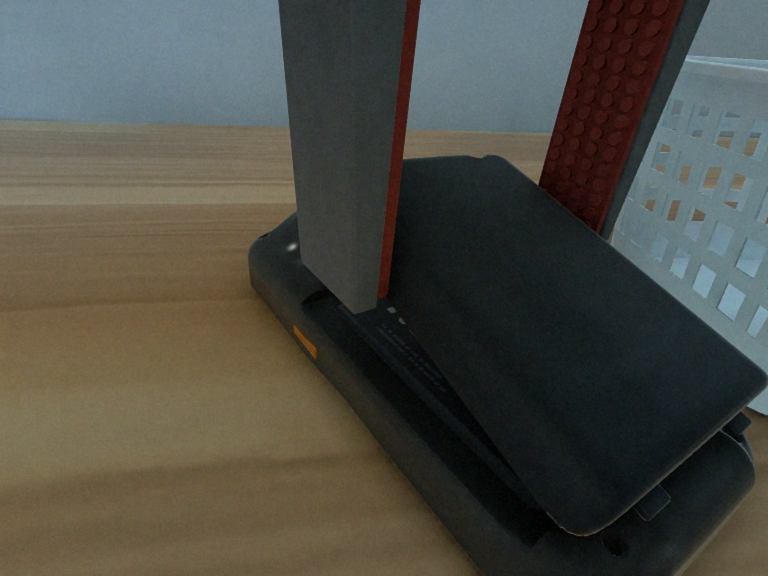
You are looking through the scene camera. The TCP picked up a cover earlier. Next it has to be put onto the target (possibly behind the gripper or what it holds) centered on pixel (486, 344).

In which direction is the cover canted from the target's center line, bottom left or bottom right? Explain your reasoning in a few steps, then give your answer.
Bottom at [524, 287]
10 mm back along its center line: [547, 253]
If it were straight, that would be at [535, 246]
The difference has a component of 13.0 px right
At about 5.01 px/mm, that's 13.0 / 5.01 = 2.6 mm
Its rear end leans asin(2.6 / 10) = 15° that way, so its bottom points left
Answer: left
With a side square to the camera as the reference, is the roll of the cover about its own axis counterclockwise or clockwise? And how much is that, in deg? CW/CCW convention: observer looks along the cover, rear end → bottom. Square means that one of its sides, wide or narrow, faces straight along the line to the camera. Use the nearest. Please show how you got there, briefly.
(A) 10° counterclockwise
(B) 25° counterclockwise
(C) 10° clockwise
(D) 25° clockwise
Across its bottom, its midline runs from [414, 175] to [703, 468]
Square to the camera, that would run from [363, 190] to [727, 408]
So it's rolled about 25° clockwise
Answer: D
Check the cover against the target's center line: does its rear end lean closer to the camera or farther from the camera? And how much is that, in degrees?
closer, 9°
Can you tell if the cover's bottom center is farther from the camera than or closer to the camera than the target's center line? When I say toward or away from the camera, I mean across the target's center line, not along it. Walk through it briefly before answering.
Bottom at [524, 287], target at [486, 344]
Gap along the axis ≈ 24.2 mm
Pushed straight on, it lands at [503, 371]
Its miss has a component of 21.6 px closer to the camera
Scale that way ≈ 2.31 px/mm
Offset = 21.6 / 2.31 = 9.4 mm
Answer: closer
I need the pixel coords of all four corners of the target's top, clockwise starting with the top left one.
[334, 304], [466, 266], [674, 392], [527, 496]
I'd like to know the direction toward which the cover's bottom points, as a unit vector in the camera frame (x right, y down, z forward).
[-0.25, 0.70, 0.67]
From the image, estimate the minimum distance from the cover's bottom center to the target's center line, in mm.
10.9 mm
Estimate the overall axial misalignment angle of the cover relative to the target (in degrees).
17°
